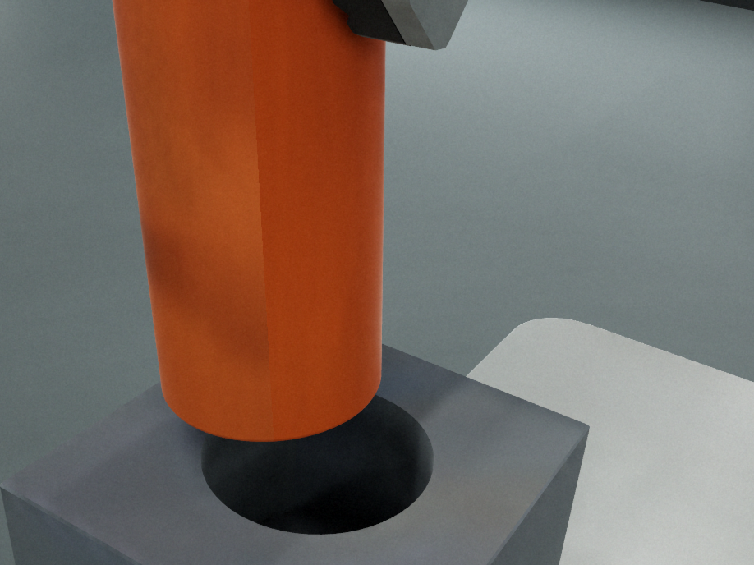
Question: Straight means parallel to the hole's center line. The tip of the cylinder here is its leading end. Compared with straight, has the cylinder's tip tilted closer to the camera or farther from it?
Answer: Closer to the camera.
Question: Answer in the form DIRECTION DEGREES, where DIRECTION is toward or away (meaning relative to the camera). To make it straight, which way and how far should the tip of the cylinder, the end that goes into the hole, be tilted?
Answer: away 2
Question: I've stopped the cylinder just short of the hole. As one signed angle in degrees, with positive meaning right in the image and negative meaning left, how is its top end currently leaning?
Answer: -3°
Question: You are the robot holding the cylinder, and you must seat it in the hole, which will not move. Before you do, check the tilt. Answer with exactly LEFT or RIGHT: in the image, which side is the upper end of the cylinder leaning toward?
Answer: LEFT
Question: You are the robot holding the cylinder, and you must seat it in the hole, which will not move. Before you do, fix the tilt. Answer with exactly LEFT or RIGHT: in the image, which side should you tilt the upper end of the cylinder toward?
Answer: RIGHT
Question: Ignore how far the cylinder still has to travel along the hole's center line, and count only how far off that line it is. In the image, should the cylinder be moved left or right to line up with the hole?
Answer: Right
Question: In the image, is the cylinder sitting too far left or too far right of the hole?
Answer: Left
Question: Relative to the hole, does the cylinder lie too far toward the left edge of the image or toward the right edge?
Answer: It lies too far toward the left edge.
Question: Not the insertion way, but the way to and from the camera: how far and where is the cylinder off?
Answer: 6.0 mm too far from the camera
